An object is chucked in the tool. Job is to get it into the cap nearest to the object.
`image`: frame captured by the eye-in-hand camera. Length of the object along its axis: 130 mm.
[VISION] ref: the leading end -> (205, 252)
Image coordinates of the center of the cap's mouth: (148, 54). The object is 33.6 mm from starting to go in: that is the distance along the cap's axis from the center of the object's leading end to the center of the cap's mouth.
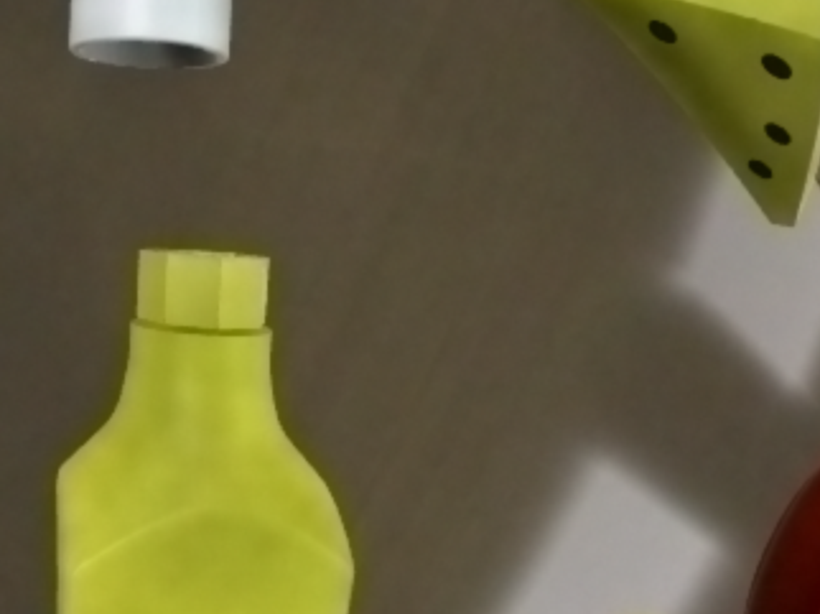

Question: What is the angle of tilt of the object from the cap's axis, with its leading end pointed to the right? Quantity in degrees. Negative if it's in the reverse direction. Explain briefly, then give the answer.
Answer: Leading end at (205, 252)
50 mm back along its center line: (188, 535)
If it were straight, that would be at (184, 534)
The difference has a component of 4.2 px to the right
At about 5.53 px/mm, that's 4.2 / 5.53 = 0.8 mm
Its back end leans asin(0.8 / 50) = 1° that way, so its leading end points to the left
=> -1
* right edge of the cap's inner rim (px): (219, 58)
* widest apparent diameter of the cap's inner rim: 140 px
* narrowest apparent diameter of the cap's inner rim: 25 px
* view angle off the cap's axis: 79 deg
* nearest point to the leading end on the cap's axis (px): (141, 247)
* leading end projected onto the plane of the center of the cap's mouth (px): (214, 52)
